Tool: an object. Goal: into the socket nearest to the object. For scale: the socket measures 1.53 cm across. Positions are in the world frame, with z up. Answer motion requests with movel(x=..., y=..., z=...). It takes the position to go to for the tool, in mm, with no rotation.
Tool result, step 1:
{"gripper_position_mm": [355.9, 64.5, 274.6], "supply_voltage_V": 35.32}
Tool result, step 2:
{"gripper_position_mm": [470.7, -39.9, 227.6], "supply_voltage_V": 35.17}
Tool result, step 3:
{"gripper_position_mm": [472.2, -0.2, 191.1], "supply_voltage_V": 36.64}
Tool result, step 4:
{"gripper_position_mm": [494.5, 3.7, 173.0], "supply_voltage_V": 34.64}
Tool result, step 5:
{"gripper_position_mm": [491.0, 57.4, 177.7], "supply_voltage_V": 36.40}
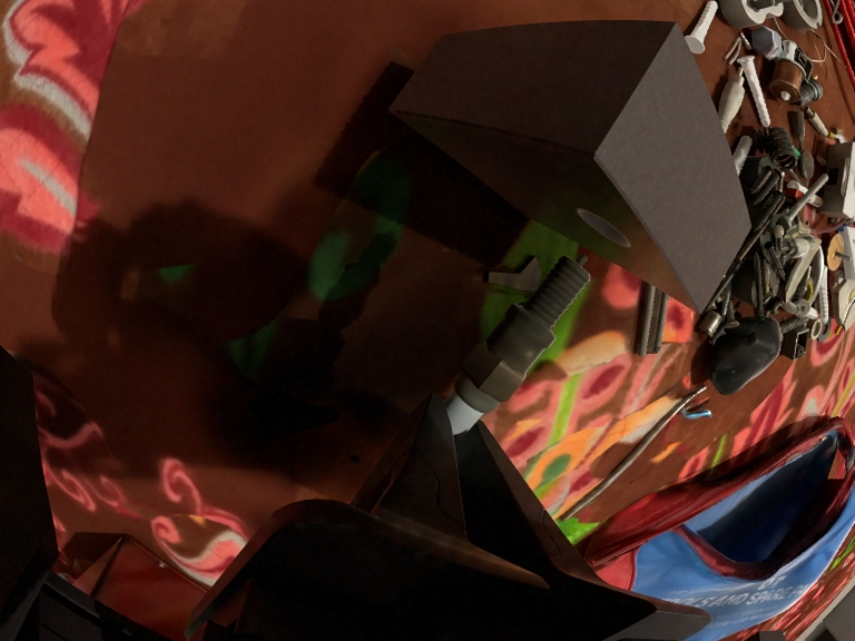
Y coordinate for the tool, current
57.4 mm
